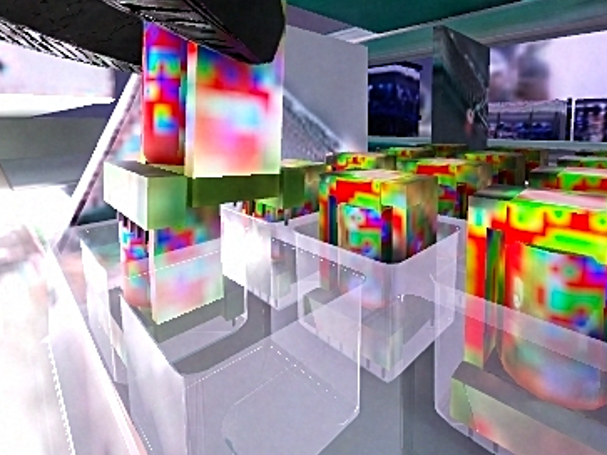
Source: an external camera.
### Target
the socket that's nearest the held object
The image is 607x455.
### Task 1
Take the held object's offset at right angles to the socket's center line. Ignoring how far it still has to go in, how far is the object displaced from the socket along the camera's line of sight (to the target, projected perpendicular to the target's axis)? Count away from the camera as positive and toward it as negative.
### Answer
+11 mm
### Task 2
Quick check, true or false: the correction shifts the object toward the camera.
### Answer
True
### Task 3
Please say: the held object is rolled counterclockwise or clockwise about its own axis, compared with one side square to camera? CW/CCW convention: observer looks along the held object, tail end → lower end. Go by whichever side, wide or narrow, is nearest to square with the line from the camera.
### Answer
Counterclockwise
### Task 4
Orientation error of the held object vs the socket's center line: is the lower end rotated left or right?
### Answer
Left
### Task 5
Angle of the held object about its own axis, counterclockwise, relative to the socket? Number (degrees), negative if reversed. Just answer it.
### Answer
0
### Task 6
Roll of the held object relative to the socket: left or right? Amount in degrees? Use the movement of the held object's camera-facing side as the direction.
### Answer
0 deg
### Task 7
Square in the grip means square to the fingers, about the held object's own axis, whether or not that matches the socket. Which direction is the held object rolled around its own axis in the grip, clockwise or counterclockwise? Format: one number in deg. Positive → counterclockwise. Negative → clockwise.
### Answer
-1
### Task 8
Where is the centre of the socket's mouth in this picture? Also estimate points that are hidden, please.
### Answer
(241, 279)
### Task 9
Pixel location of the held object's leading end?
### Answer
(204, 223)
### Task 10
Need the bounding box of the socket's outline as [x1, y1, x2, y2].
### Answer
[111, 235, 371, 381]
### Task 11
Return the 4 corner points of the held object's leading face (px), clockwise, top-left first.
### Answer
(116, 221), (235, 206), (288, 224), (152, 252)
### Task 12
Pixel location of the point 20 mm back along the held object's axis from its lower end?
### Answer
(207, 140)
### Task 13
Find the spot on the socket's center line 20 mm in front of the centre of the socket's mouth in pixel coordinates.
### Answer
(239, 189)
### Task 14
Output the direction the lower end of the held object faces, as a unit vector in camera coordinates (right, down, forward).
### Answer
[-0.05, 1.00, 0.04]
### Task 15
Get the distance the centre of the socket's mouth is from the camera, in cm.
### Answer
8.0 cm
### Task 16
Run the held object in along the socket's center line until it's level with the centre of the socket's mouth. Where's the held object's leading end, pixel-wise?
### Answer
(206, 264)
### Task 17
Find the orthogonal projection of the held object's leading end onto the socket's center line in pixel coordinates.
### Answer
(240, 234)
